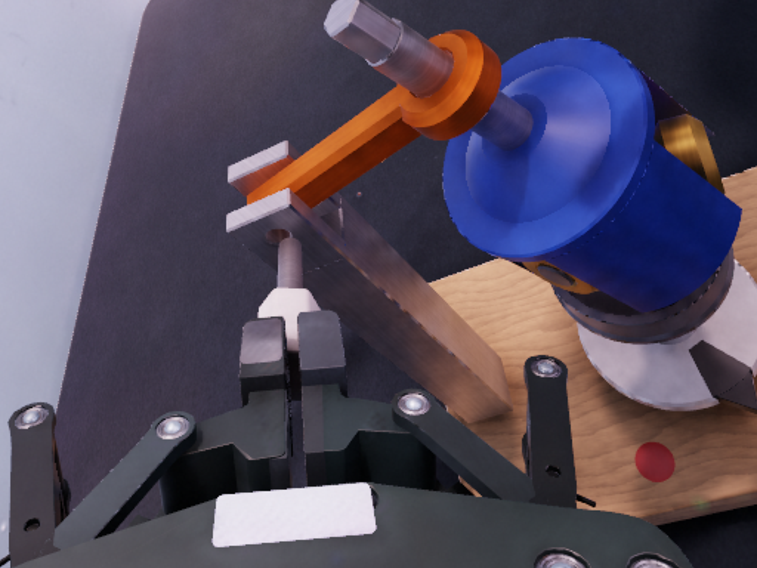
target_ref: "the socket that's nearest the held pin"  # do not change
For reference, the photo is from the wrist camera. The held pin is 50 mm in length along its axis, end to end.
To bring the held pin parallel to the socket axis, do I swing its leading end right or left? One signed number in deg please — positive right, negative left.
-1.4

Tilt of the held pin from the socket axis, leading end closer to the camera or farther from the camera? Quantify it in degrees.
farther, 25.6 degrees

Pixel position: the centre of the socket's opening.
(278, 236)

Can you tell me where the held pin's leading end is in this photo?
(290, 245)

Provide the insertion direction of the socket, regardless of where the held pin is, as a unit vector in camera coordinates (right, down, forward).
[-0.06, -0.71, 0.70]

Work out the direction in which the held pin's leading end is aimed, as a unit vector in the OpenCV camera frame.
[-0.04, -0.34, 0.94]

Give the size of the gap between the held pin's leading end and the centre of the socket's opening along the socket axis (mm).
3.0 mm

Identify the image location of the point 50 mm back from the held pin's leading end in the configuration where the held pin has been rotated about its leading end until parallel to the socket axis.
(296, 443)

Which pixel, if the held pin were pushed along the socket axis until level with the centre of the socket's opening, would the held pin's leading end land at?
(289, 236)
